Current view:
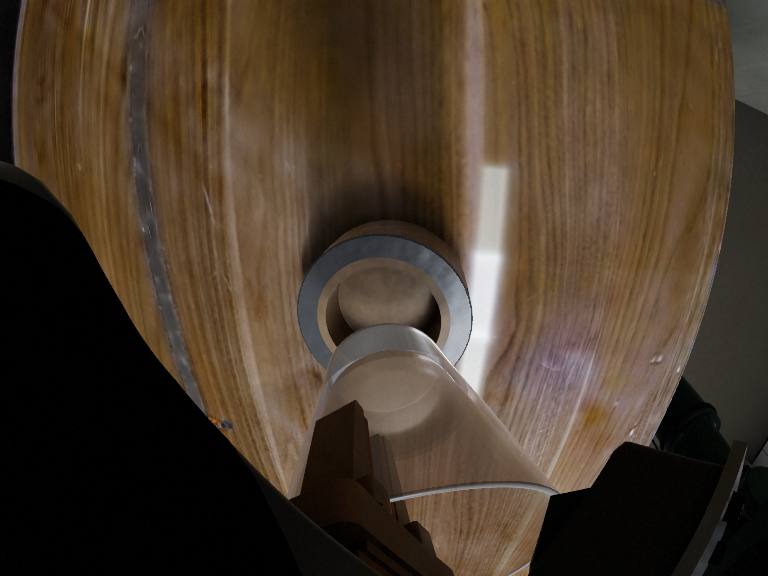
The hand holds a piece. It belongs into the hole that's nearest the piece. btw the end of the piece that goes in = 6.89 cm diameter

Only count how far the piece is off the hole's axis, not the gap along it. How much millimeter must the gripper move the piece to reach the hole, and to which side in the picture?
8 mm to the left
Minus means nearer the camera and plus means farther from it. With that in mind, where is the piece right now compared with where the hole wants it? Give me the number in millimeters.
+6 mm
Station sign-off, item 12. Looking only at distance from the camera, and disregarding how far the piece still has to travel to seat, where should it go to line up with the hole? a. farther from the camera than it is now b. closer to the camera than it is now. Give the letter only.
b
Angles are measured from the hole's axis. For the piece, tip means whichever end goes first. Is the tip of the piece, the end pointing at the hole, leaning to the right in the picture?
No
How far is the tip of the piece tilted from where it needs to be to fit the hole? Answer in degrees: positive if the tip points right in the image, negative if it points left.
-14°
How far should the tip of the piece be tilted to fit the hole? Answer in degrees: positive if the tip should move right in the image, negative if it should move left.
+14°
